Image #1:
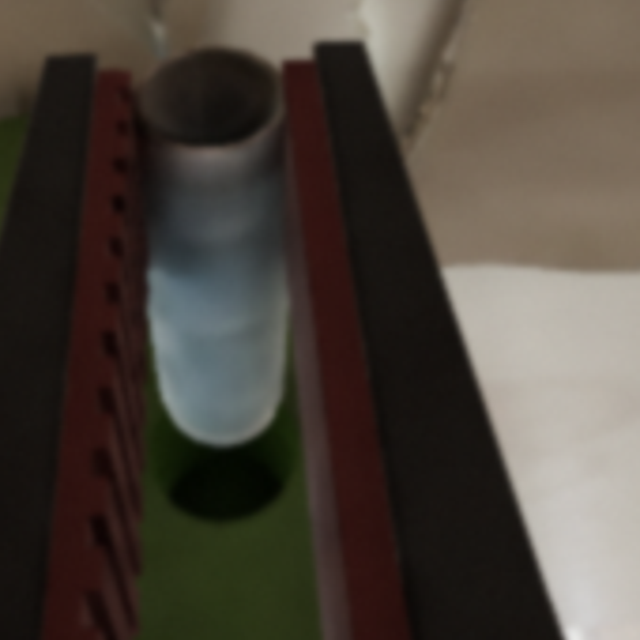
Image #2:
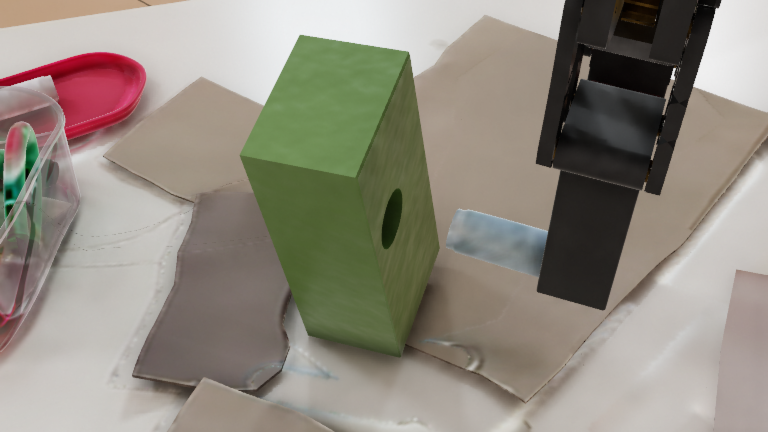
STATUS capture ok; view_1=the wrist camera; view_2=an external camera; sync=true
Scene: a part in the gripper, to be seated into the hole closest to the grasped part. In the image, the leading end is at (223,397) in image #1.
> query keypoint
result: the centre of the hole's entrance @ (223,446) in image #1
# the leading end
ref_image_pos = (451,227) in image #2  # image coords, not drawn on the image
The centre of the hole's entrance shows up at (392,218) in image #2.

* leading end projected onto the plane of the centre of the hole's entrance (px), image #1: (225,458)
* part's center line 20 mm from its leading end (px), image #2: (507,244)
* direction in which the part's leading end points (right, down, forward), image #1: [0.00, 0.73, 0.68]
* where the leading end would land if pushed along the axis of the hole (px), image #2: (391,215)
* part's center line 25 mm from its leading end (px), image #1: (218,281)

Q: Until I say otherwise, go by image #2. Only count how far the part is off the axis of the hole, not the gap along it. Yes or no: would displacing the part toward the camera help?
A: No

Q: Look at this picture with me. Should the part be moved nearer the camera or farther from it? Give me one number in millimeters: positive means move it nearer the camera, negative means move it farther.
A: -1.4 mm

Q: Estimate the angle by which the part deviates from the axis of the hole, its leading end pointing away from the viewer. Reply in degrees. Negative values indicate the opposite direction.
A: -4

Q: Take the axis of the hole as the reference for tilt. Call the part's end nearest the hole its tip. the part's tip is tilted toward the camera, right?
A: yes
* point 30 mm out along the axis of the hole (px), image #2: (475,235)
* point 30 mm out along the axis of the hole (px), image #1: (219,356)
